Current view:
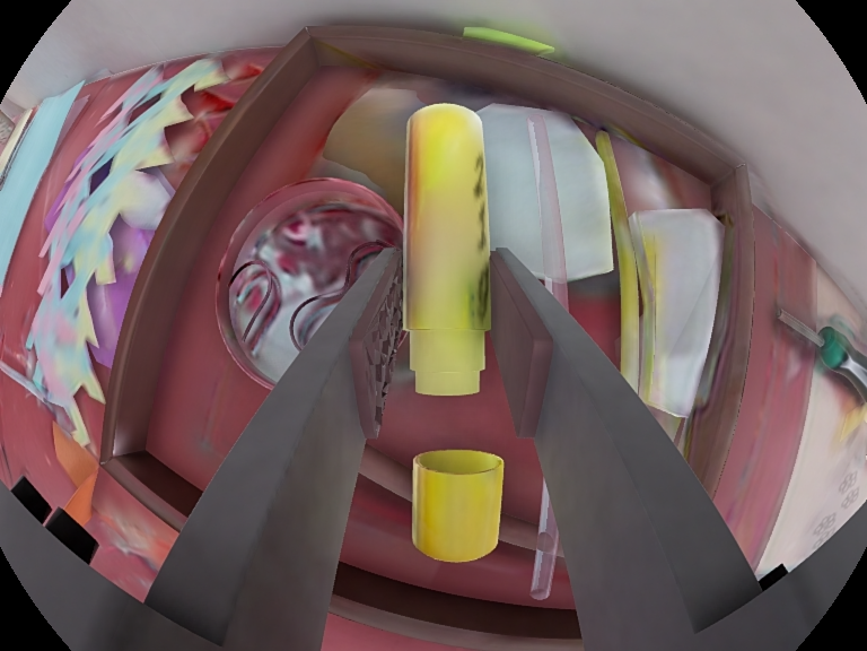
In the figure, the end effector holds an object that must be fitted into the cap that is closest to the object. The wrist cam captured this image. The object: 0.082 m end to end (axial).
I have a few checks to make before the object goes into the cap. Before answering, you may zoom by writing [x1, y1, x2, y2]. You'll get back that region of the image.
[290, 140, 680, 530]
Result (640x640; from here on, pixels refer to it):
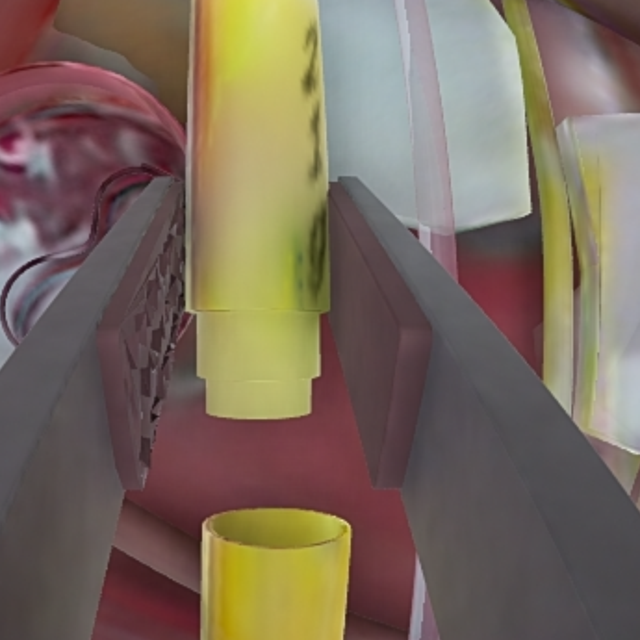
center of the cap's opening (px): [277, 526]
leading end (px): [258, 411]
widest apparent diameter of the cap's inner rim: 129 px
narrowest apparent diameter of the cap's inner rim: 37 px
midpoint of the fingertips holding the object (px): [256, 232]
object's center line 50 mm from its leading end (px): [256, 119]
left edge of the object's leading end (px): [206, 411]
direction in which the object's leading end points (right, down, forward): [0.00, 1.00, -0.06]
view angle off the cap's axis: 73°
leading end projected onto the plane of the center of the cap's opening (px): [255, 521]

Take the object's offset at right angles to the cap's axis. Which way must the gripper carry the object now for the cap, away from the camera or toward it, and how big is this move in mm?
Toward the camera, 3 mm.

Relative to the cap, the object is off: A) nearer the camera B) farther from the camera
B

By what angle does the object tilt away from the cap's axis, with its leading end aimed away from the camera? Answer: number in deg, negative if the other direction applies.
3

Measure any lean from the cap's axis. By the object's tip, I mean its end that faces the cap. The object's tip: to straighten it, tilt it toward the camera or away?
Toward, by 3°.

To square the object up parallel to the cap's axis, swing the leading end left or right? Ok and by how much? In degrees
left, 1°

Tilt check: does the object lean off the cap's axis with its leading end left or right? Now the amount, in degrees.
right, 1°
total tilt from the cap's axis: 3°
